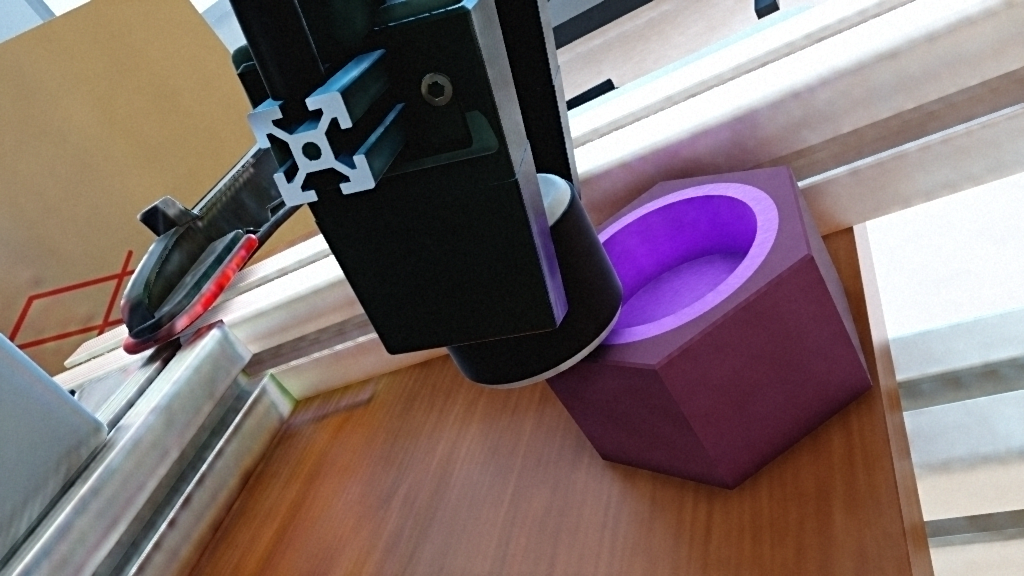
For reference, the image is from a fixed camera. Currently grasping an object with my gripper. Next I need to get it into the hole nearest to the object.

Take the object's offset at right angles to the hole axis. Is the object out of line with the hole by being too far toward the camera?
Yes

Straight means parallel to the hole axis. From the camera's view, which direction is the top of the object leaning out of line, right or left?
Right

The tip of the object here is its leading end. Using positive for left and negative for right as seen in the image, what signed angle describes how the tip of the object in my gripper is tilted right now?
5°

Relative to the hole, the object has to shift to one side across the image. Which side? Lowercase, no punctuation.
right

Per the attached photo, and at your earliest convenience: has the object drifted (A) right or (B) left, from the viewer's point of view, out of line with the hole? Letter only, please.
B

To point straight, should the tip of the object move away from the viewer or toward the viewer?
away
